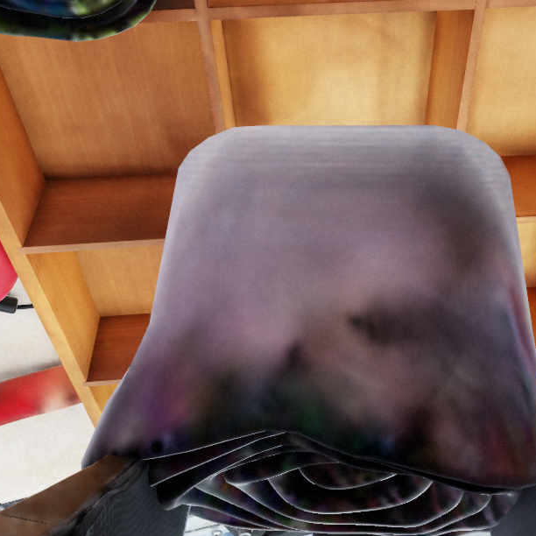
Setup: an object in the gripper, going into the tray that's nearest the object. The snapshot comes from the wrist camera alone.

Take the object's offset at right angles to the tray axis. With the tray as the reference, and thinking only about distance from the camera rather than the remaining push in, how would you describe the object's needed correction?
Further from the camera
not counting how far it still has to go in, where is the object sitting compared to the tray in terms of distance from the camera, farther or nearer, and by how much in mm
nearer, 11.9 mm
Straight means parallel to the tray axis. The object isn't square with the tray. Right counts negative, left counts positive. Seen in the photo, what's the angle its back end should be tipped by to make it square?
-8.9°
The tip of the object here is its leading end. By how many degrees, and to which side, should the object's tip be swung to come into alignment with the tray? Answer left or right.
8.9 degrees, left
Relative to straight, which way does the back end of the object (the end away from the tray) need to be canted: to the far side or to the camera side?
Camera side
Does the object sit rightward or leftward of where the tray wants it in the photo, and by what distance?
Leftward, 6.5 mm
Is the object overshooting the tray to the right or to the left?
left
